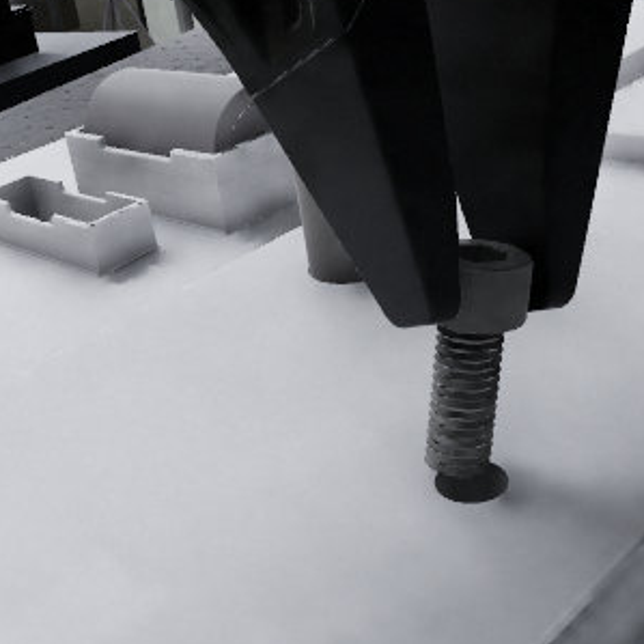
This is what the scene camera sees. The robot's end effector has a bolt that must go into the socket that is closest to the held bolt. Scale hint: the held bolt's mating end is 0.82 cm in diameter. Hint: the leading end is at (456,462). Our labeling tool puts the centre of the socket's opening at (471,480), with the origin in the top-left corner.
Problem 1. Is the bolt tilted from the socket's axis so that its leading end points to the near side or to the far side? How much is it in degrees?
Near side, 7 degrees

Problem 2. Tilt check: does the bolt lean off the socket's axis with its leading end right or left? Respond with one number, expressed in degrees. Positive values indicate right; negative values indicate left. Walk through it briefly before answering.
Leading end at (456,462)
20 mm back along its center line: (471,317)
If it were straight, that would be at (441,324)
The difference has a component of 31.8 px right
At about 8.38 px/mm, that's 31.8 / 8.38 = 3.8 mm
Its upper end leans asin(3.8 / 20) = 11° that way, so its leading end points left
=> -11

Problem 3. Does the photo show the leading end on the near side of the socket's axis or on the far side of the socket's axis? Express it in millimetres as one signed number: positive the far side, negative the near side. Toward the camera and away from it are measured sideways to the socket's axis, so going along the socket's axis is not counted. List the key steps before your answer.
Leading end at (456,462), socket at (471,480)
Gap along the axis ≈ 1.1 mm
Pushed straight in, it lands at (457,469)
Its miss has a component of 11.5 px to the far side
Scale that way ≈ 4.65 px/mm
Offset = 11.5 / 4.65 = 2.5 mm
=> 2.5

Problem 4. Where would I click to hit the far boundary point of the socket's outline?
(468,459)

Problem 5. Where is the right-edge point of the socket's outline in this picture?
(508,478)

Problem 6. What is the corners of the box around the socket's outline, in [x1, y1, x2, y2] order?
[435, 459, 507, 502]

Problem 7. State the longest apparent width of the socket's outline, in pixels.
72 px

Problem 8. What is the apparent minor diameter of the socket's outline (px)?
42 px

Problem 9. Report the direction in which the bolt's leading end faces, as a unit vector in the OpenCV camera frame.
[-0.03, 0.96, 0.29]

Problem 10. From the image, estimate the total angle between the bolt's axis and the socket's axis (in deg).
13 degrees
